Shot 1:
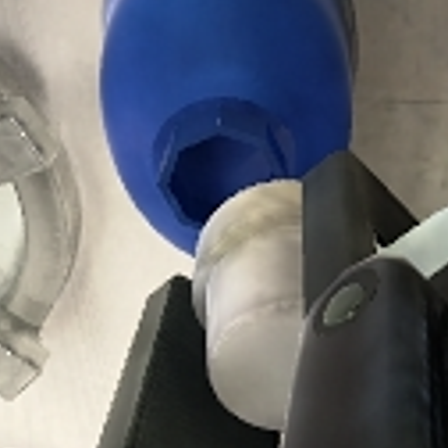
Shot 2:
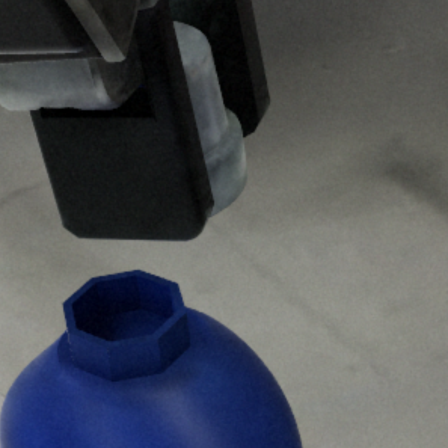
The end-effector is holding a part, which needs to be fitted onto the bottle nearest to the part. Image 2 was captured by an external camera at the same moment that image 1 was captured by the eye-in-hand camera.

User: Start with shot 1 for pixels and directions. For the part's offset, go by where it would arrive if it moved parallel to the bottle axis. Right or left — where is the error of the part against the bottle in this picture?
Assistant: Right

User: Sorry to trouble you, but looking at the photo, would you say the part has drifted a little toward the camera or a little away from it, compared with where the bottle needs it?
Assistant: away

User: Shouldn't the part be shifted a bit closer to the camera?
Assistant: Yes

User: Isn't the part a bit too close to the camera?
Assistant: No
